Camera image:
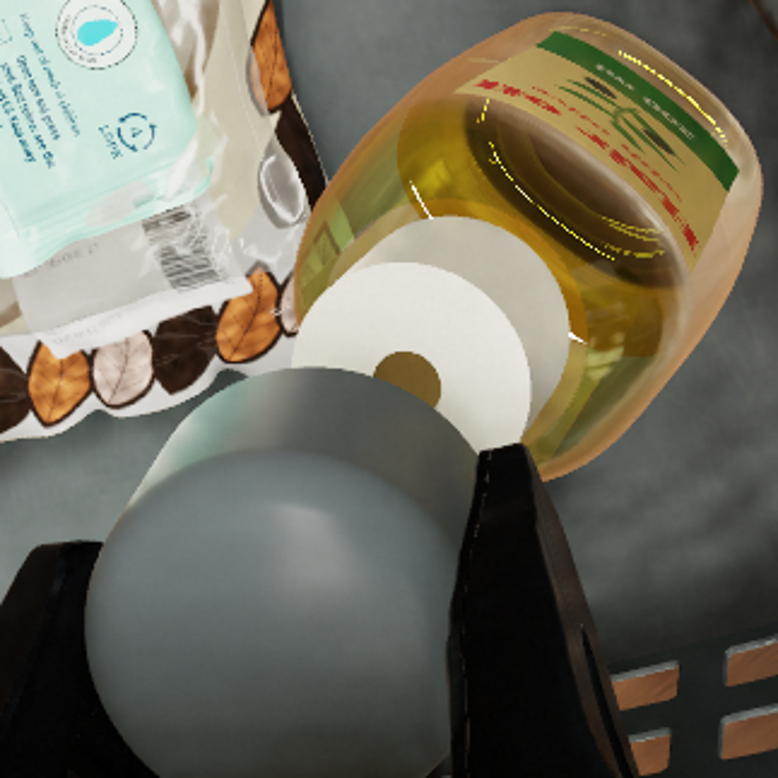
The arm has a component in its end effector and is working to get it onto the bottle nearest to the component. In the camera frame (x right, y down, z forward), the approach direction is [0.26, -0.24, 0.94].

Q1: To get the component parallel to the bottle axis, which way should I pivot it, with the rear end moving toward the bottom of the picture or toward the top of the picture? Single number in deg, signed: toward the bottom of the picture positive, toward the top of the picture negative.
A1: -1

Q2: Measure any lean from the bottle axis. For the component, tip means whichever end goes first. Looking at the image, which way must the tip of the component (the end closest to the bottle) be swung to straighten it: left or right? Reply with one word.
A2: right

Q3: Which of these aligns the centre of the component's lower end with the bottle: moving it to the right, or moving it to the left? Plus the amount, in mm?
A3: 1.2 mm left

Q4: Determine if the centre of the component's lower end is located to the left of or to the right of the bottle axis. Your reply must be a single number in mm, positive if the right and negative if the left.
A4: 1.2

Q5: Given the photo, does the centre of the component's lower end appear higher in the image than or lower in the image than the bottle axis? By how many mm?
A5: 4.3 mm lower

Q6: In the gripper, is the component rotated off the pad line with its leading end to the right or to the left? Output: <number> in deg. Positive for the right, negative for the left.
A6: -2

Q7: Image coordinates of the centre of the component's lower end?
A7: [322, 539]

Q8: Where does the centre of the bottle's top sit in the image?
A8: [405, 385]

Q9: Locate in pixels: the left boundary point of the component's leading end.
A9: [143, 532]

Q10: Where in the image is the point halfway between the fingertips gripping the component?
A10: [295, 533]

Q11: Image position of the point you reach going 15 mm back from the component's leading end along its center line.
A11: [293, 614]

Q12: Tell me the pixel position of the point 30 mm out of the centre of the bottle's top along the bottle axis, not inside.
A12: [320, 481]

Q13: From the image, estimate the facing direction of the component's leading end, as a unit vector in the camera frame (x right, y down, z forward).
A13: [0.11, -0.27, 0.96]

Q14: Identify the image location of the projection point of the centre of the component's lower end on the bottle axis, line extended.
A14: [309, 494]

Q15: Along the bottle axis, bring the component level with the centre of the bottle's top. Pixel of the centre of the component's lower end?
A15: [416, 423]
